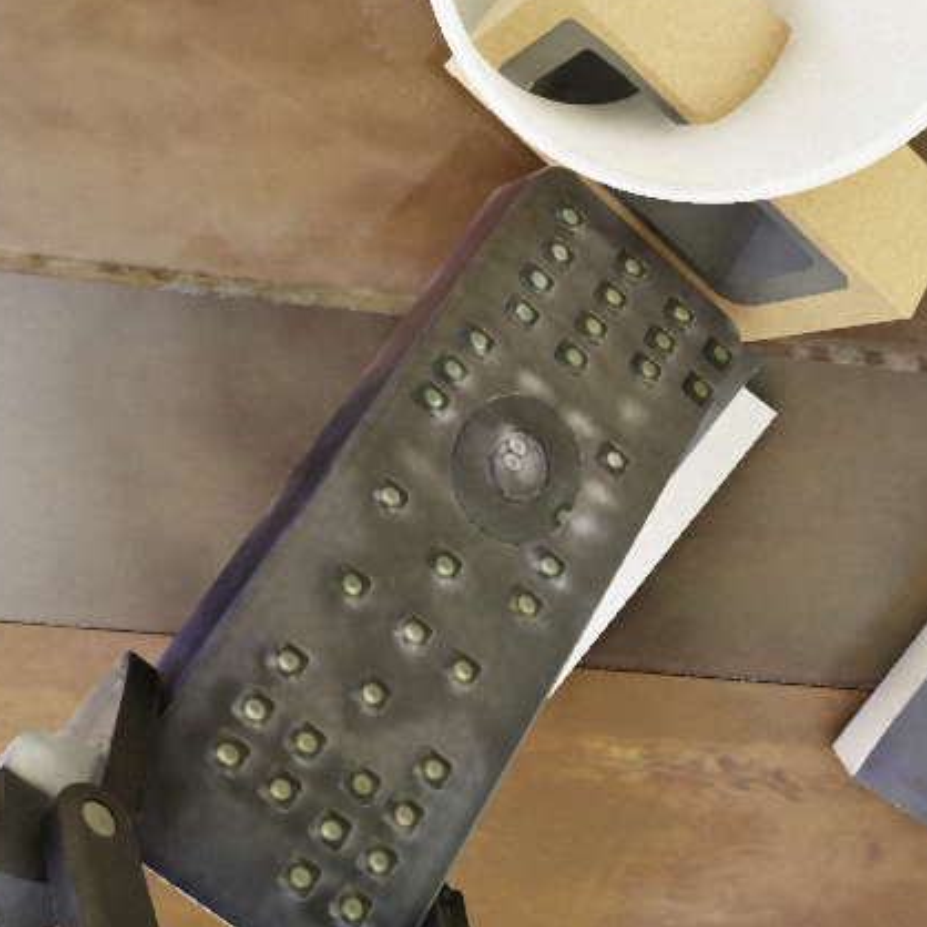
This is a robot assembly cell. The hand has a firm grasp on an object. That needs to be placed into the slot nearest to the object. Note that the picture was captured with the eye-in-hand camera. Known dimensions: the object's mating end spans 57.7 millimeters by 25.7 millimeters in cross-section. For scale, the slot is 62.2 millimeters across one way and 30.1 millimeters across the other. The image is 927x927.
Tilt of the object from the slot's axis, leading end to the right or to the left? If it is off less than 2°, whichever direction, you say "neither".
neither
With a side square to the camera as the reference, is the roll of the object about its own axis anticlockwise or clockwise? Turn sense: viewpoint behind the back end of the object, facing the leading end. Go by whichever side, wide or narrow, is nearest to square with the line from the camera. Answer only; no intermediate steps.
Clockwise
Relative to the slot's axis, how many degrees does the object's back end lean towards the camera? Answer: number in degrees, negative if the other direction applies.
-0.7
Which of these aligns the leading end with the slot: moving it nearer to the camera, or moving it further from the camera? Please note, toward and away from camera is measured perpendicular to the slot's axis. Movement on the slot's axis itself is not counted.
Nearer
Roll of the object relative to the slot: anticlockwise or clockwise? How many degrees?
Clockwise, 1.2°
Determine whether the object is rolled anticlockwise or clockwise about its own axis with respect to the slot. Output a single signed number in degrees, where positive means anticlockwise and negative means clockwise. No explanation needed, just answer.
-1.2
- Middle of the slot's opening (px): (662, 176)
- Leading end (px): (623, 254)
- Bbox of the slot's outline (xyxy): [515, 44, 821, 288]
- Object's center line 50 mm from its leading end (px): (500, 447)
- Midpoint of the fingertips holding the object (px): (261, 793)
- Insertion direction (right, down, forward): [0.57, -0.73, 0.38]
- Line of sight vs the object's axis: 62.6°
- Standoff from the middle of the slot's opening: 9 mm
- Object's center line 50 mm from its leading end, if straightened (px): (497, 444)
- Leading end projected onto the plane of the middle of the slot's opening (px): (644, 222)
